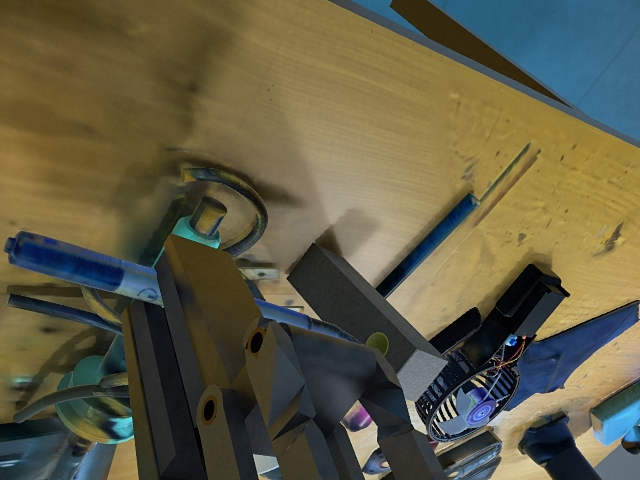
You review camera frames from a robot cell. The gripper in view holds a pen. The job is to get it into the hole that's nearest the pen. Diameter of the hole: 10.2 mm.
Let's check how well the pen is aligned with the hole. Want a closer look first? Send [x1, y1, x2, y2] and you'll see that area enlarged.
[340, 310, 440, 410]
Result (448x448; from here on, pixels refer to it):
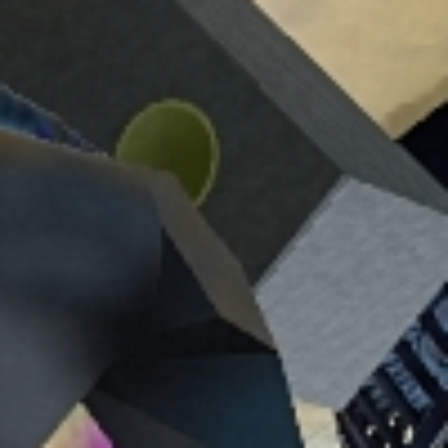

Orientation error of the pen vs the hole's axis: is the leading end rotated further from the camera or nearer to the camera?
nearer

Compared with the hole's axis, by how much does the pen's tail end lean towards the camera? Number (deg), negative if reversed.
-11

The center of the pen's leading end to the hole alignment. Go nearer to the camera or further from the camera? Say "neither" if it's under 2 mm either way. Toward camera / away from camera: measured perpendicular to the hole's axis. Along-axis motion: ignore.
further

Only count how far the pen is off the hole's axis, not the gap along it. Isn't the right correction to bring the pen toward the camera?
No

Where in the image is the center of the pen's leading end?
(102, 160)

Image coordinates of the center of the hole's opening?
(165, 161)

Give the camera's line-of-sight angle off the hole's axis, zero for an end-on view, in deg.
36°

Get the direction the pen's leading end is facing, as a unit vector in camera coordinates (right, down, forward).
[0.77, 0.31, 0.56]

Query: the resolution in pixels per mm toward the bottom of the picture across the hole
11.2

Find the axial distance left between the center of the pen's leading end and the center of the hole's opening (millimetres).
20 mm

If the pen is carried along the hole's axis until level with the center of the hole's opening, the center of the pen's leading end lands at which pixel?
(232, 207)
